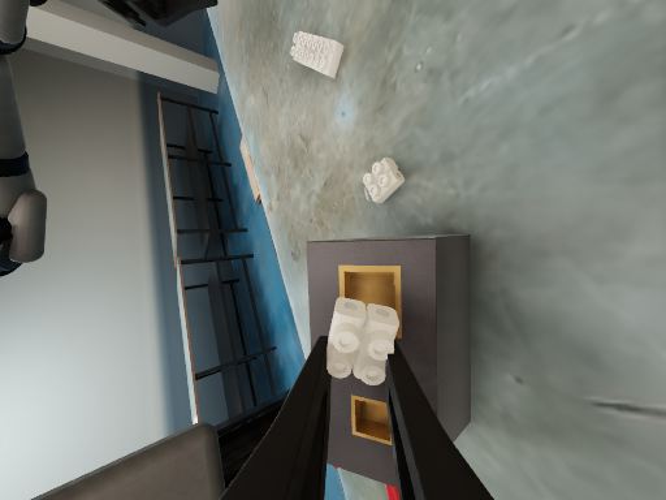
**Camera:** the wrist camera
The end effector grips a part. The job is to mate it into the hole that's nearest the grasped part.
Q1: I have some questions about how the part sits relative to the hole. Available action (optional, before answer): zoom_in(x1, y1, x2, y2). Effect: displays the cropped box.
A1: zoom_in(260, 240, 430, 410)
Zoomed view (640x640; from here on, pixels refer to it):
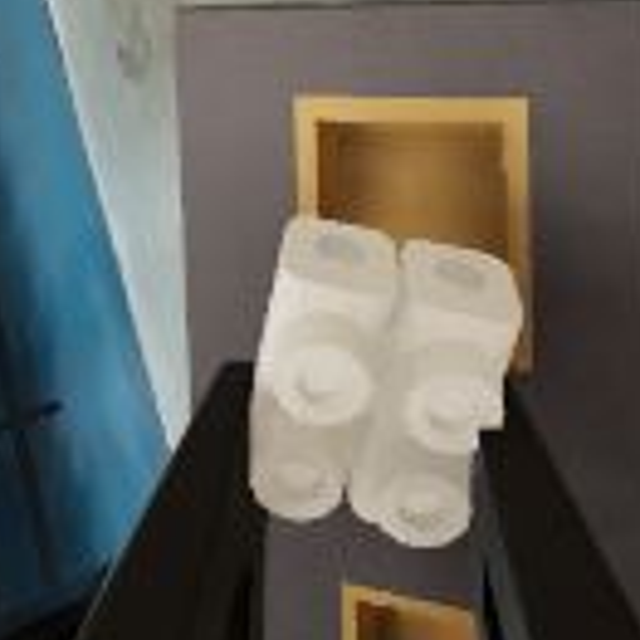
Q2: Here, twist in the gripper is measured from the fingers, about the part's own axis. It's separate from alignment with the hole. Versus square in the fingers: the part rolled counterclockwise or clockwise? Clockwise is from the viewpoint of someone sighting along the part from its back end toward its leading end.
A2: clockwise
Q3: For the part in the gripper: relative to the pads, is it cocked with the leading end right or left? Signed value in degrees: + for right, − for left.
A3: 0.0
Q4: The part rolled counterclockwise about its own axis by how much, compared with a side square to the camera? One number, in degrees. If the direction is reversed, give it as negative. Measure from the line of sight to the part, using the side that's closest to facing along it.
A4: -13.6
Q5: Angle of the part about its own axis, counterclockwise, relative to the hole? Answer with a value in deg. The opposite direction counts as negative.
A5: -15.8
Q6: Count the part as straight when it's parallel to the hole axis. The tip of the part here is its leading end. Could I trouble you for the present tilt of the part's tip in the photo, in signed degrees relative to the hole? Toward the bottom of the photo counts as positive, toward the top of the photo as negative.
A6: -14.1°
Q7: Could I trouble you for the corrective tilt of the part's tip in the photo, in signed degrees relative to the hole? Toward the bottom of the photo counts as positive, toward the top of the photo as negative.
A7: +14.1°
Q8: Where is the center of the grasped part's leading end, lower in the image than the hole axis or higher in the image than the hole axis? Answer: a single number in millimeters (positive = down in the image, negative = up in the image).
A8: +6.5
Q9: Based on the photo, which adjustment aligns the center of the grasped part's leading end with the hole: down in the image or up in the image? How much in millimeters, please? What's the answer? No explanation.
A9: 6.5 mm up
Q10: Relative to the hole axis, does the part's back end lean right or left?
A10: right
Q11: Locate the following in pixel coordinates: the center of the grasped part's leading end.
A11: (370, 337)
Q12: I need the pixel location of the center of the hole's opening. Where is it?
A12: (408, 228)
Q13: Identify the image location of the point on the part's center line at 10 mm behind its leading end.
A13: (372, 410)
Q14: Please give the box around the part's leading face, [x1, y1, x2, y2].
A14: [248, 212, 505, 451]
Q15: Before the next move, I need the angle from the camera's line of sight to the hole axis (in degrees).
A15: 20.2
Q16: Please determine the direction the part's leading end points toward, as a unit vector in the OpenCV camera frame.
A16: [0.09, -0.31, 0.94]
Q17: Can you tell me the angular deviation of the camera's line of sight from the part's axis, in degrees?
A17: 37.4
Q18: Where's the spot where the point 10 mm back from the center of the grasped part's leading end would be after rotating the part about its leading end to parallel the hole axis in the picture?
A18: (341, 382)
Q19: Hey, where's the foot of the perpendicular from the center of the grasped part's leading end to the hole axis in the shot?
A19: (373, 273)
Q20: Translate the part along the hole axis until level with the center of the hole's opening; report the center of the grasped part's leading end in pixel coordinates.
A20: (405, 282)
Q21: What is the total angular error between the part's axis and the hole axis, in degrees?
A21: 20.9
